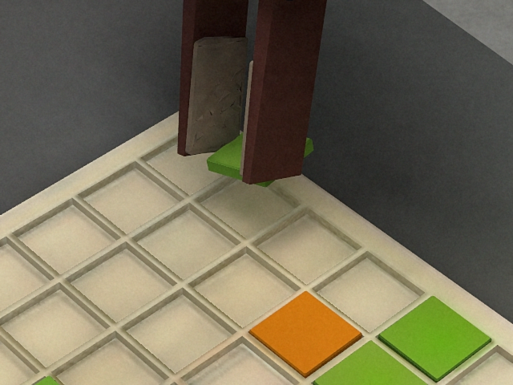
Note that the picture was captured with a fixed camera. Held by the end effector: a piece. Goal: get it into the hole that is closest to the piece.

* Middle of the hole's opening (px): [248, 201]
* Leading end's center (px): [261, 160]
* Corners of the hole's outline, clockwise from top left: [194, 199], [251, 164], [302, 203], [245, 240]
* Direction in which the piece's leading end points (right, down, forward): [0.17, 0.84, 0.52]
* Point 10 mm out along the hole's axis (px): [248, 180]
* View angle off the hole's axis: 46°
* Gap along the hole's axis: 19 mm
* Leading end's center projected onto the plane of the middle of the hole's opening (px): [260, 200]
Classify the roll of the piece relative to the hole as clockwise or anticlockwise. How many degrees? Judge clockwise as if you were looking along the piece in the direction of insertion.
Anticlockwise, 9°
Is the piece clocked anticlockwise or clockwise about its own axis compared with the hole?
Anticlockwise
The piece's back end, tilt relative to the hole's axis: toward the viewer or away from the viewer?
Away
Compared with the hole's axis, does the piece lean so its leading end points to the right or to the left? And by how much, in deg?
Right, 10°
